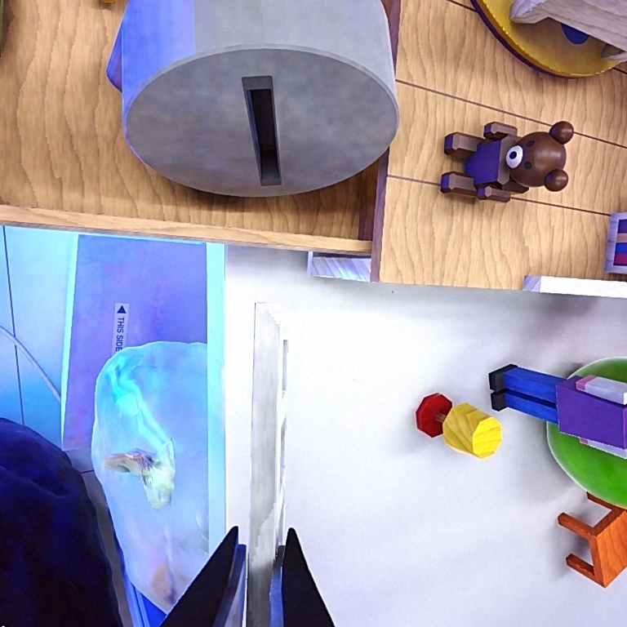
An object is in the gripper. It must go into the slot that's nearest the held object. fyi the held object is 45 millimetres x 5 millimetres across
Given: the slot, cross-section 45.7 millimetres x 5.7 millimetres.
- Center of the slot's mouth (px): (265, 141)
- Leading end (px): (275, 311)
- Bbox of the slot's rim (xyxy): [245, 88, 279, 179]
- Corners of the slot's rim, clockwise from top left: (245, 89), (270, 88), (279, 178), (261, 179)
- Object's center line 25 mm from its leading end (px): (272, 419)
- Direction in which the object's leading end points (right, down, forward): [0.02, -1.00, 0.08]
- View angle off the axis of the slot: 60°
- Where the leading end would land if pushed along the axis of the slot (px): (261, 118)
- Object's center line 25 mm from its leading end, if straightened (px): (282, 420)
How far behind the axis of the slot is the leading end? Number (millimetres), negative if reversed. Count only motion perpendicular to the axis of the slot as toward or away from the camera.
-11.0
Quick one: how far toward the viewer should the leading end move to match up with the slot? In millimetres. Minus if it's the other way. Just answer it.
-11.0
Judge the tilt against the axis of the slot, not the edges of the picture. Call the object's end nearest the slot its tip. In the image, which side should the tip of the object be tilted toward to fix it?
Left
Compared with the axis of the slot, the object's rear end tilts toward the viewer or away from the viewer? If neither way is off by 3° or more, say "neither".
Away
